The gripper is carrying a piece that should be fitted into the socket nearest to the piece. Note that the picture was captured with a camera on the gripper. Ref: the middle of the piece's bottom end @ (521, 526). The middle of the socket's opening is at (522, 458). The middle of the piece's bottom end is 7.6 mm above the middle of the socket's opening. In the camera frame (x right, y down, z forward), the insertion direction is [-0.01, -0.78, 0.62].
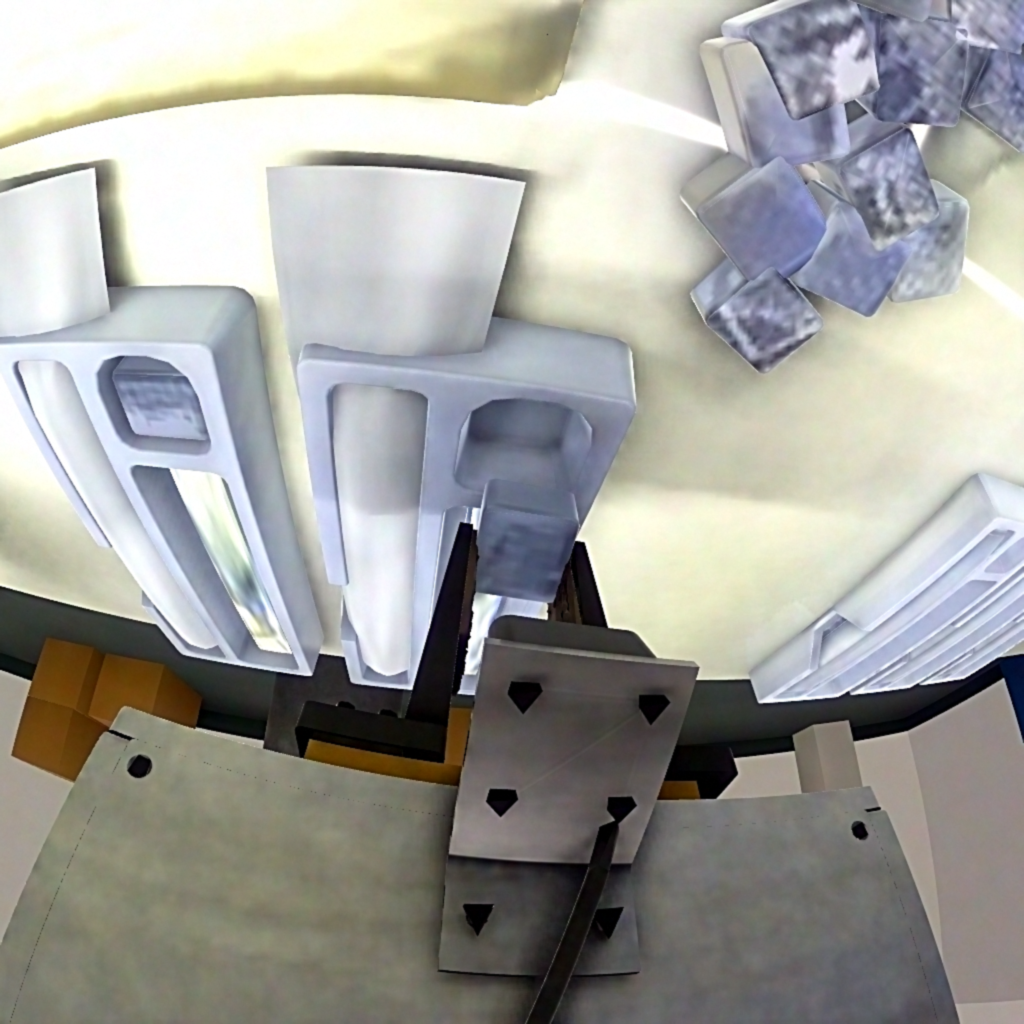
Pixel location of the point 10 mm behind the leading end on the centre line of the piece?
(521, 544)
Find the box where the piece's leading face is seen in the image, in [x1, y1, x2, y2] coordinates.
[471, 474, 576, 571]
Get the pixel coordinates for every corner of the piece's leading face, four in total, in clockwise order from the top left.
(487, 474), (576, 490), (552, 571), (471, 558)
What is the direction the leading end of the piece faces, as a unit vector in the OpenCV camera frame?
[0.01, -0.53, 0.85]
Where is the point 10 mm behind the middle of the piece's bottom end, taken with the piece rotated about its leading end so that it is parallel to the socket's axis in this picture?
(522, 552)
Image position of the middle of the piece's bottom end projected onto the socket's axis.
(522, 477)
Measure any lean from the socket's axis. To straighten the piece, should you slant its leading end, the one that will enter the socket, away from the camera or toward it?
toward
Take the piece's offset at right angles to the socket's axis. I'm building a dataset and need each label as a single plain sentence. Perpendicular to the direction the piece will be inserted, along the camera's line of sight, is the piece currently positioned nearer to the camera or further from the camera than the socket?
It is positioned further from the camera.
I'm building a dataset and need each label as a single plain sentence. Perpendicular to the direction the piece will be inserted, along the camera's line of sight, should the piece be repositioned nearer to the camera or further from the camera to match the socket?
It should be repositioned nearer to the camera.
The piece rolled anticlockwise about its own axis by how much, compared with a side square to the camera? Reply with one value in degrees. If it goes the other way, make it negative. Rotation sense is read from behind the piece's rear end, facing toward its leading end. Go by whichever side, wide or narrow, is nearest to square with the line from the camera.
-12.1
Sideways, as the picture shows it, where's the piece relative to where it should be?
Too far left
